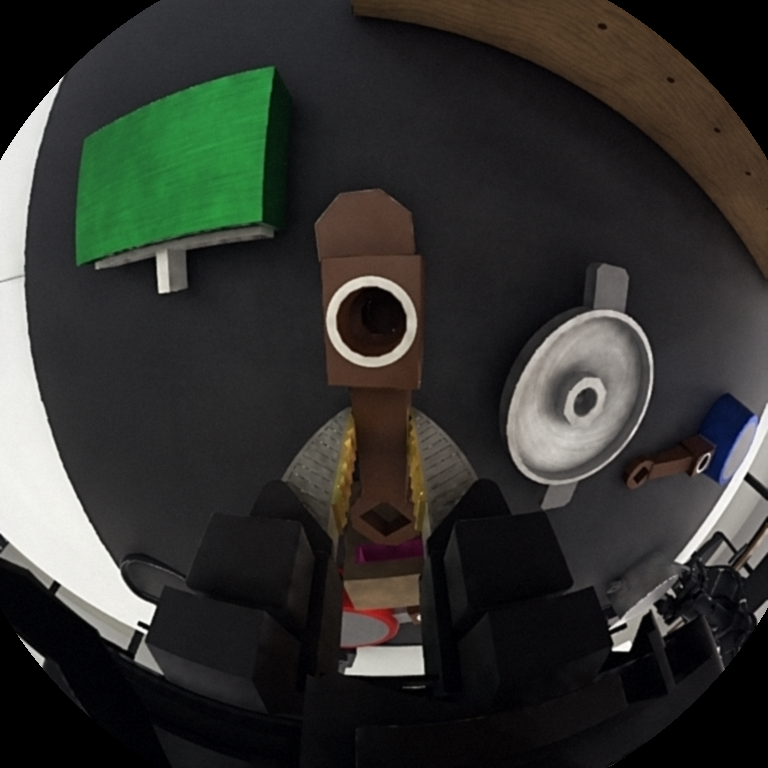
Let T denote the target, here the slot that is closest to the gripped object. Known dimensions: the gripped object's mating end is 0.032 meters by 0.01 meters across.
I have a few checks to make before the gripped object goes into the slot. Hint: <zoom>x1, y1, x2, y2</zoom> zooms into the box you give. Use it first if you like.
<zoom>220, 310, 580, 670</zoom>
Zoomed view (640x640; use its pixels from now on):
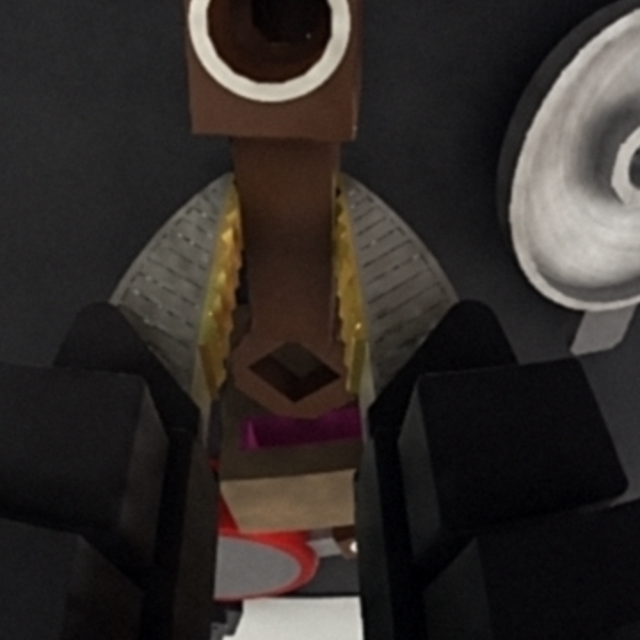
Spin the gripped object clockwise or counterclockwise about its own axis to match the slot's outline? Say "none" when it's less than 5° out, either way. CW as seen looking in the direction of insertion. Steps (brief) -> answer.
Across its leading end, its midline runs from x=273, y=401 to x=321, y=406
Matched to the slot, that would run from x=273, y=405 to x=321, y=403
So it's rolled about 11° clockwise
=> Counterclockwise
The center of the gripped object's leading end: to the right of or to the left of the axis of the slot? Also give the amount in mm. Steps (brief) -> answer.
Leading end at x=297, y=404, slot at x=304, y=428
Gap along the axis ≈ 11.9 mm
Pushed straight in, it lands at x=302, y=428
Its miss has a component of 2.7 px left
Scale that way ≈ 3.44 px/mm
Offset = 2.7 / 3.44 = 0.8 mm
=> 0.8 mm left
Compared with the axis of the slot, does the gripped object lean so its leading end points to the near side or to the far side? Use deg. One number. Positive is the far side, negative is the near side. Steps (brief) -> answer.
Leading end at x=297, y=404
50 mm back along its center line: x=296, y=257
If it were straight, that would be at x=269, y=263
The difference has a component of 3.5 px to the far side
At about 2.56 px/mm, that's 3.5 / 2.56 = 1.4 mm
Its back end leans asin(1.4 / 50) = 2° that way, so its leading end points to the near side
=> -2
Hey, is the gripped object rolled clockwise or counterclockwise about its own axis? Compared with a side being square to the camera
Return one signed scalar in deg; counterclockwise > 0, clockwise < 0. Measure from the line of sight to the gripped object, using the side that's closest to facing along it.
-9
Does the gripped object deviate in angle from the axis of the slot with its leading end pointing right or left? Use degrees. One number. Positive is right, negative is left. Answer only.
-7
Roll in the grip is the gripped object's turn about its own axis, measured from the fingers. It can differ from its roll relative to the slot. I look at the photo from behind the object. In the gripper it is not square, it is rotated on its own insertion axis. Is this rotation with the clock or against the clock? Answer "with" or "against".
with
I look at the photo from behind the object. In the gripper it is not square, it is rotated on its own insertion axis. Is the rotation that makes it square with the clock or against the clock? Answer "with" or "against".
against
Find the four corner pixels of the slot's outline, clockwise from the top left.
x=249, y=419, x=358, y=406, x=363, y=435, x=248, y=447
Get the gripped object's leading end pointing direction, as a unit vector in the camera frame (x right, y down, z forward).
[0.01, 0.94, 0.34]
